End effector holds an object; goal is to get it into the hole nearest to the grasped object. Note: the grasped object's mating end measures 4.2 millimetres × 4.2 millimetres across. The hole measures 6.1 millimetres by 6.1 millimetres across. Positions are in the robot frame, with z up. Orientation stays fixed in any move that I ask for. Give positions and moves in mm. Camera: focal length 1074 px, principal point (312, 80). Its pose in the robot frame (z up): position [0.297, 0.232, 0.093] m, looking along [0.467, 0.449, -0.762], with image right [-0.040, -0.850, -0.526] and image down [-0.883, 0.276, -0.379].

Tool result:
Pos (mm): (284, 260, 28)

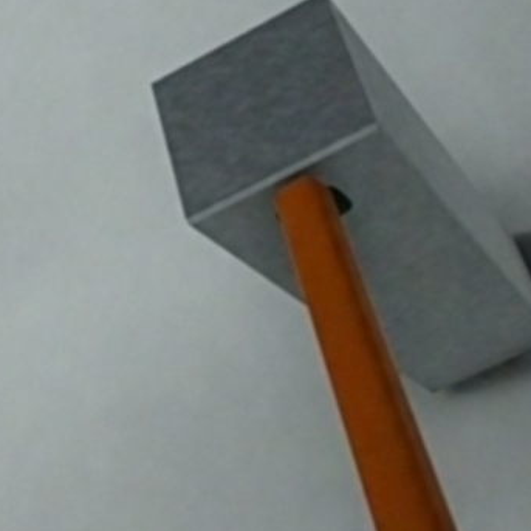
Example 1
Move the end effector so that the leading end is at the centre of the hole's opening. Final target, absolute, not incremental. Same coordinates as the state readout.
(285, 262, 22)
